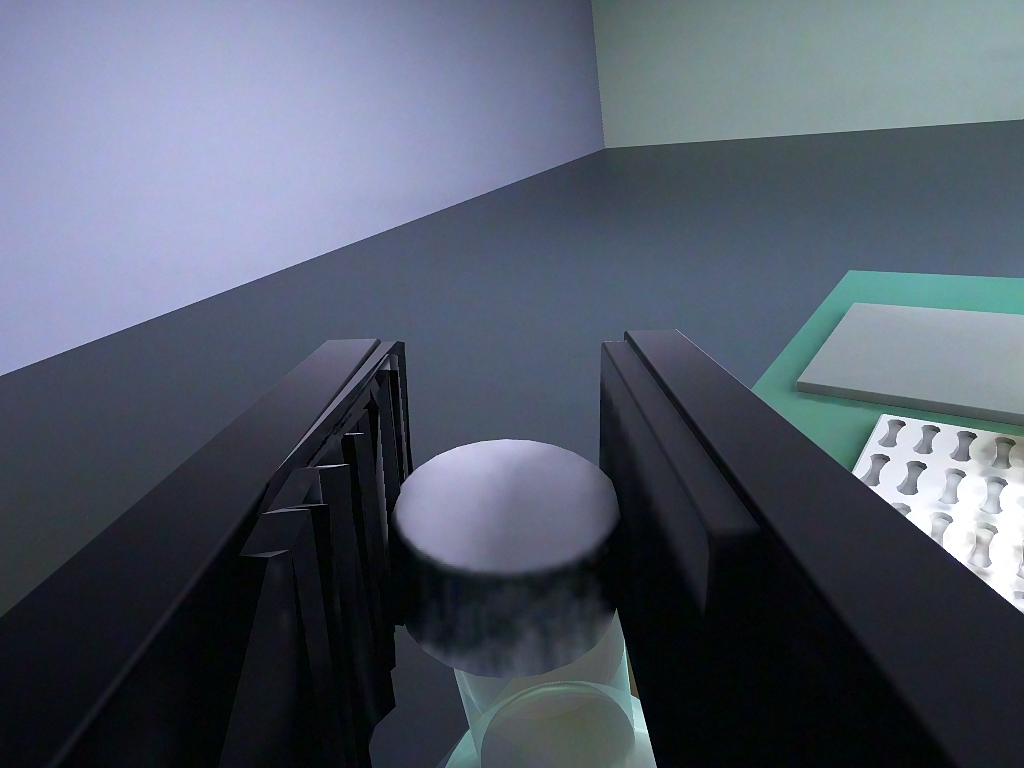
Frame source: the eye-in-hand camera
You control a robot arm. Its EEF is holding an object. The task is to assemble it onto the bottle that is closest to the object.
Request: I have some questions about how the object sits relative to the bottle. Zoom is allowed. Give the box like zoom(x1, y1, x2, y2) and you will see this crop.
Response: zoom(330, 340, 730, 740)
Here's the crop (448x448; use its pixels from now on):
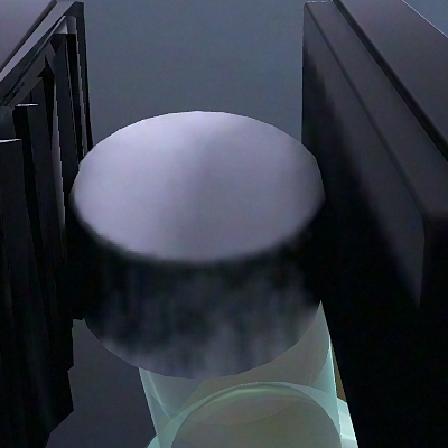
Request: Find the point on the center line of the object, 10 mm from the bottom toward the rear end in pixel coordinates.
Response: [198, 207]
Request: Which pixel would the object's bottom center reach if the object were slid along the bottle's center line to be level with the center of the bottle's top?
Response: [216, 362]
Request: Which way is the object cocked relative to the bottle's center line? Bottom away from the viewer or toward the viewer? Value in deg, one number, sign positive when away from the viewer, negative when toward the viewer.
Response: 2
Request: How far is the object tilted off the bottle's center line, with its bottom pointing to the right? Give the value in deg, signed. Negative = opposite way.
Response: -8
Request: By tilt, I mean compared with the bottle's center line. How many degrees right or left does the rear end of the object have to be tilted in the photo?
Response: 8° left.
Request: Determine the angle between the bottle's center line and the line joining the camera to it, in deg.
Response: 43 deg
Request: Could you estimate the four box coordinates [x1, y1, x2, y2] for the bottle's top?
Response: [137, 269, 329, 425]
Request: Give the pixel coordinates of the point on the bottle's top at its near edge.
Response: [250, 423]
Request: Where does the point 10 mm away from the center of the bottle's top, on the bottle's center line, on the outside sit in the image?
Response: [219, 271]
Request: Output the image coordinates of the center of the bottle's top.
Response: [232, 338]
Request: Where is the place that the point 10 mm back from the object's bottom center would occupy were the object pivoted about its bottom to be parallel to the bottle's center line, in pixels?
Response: [183, 207]
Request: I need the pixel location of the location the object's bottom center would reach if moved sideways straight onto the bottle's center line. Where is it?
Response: [217, 262]
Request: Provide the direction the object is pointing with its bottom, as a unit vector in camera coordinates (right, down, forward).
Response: [0.01, 0.90, 0.44]
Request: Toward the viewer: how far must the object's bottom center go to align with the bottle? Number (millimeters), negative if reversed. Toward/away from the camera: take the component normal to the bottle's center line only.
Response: -2.8
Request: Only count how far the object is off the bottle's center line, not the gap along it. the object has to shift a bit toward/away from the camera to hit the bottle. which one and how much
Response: away, 2.8 mm
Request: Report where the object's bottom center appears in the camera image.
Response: [199, 284]
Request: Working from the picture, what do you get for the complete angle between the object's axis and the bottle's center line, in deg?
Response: 8 deg
